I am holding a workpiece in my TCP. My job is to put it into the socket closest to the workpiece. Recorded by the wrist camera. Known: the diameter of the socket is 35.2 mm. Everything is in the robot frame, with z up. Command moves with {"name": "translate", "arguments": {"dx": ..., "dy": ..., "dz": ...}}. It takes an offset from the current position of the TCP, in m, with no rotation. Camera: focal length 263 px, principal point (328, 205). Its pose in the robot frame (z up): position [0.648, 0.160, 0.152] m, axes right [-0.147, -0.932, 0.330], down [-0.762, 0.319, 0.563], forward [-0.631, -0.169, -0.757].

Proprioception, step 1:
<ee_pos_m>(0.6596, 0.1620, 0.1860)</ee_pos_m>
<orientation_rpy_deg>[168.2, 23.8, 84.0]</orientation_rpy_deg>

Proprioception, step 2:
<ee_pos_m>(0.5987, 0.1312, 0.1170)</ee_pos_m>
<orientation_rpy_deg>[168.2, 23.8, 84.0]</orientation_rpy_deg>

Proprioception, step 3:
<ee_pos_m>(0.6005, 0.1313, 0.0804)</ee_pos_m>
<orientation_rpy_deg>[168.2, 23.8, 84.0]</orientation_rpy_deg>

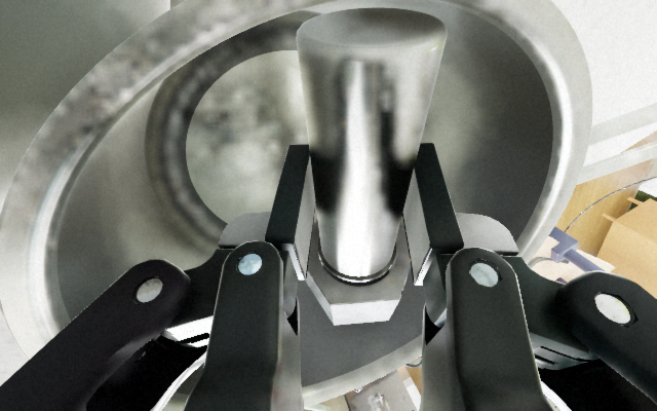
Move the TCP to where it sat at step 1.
{"name": "translate", "arguments": {"dx": 0.0591, "dy": 0.0307, "dz": 0.1056}}
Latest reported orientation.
[168.2, 23.8, 84.0]
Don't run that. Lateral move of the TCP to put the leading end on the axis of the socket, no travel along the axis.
{"name": "translate", "arguments": {"dx": 0.0003, "dy": -0.0010, "dz": -0.0012}}
